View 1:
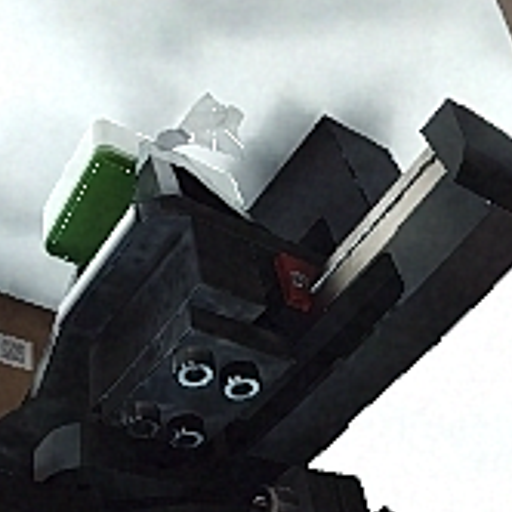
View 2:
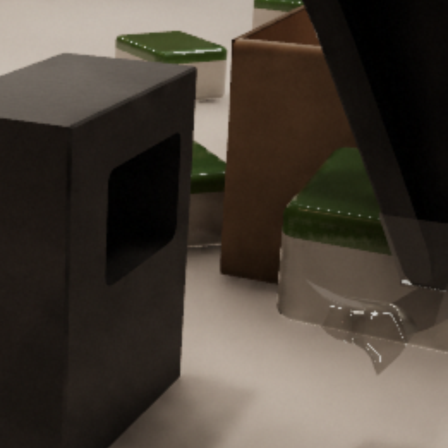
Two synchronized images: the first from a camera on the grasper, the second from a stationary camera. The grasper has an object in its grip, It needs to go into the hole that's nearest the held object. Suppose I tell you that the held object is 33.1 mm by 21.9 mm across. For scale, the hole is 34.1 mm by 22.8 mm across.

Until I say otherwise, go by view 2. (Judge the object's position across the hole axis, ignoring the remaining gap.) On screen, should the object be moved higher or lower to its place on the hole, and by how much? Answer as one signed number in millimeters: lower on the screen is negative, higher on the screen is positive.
-0.9 mm
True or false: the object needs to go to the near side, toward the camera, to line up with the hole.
False
